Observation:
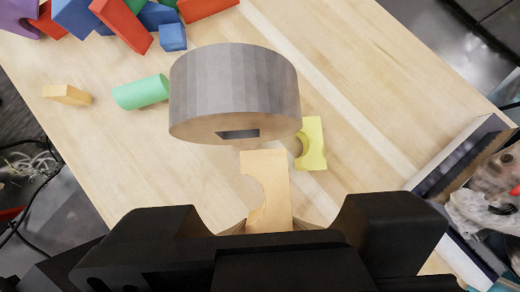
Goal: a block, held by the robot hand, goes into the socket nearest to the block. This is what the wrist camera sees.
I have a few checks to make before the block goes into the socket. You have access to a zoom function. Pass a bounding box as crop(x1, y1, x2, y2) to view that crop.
crop(180, 100, 360, 280)
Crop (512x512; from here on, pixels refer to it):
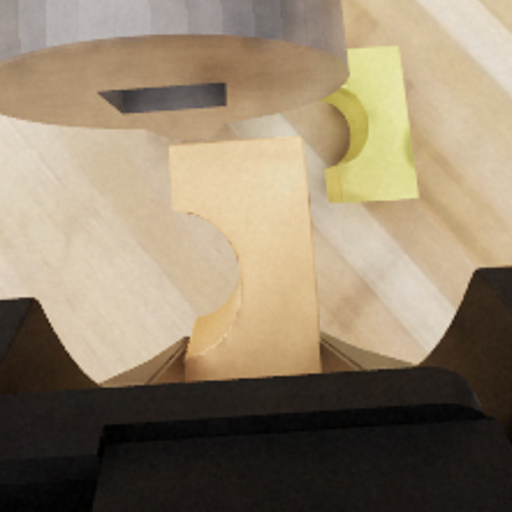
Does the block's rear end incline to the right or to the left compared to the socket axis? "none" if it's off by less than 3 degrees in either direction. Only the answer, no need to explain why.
none
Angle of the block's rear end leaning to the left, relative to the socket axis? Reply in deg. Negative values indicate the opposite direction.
0
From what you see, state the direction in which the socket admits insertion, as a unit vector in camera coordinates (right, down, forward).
[-0.07, -0.99, 0.15]
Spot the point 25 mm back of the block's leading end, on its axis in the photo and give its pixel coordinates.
(241, 221)
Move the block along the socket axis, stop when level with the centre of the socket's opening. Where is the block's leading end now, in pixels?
(232, 90)
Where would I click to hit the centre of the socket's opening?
(168, 99)
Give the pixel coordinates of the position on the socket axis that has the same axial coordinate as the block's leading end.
(171, 149)
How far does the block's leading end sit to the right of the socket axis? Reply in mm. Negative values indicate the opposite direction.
21.1
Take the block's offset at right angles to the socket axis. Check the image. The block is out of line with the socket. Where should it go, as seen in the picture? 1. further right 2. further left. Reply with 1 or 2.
2
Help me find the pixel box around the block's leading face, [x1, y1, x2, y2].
[167, 134, 304, 148]
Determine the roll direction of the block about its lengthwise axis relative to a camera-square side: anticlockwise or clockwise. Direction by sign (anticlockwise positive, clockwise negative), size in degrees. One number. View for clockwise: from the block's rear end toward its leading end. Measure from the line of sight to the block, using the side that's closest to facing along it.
0
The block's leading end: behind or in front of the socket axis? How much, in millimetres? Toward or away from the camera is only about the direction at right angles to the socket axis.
Unclear from this view: probably between 15.0 mm in front and 1.0 mm in front. I'd look again from closer, or from another side.
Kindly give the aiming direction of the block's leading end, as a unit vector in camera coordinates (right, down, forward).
[-0.07, -1.00, 0.07]
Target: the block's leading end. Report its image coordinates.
(236, 142)
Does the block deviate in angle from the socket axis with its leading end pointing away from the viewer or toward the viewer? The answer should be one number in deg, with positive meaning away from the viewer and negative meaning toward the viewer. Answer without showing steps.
-5
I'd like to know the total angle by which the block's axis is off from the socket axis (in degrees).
5
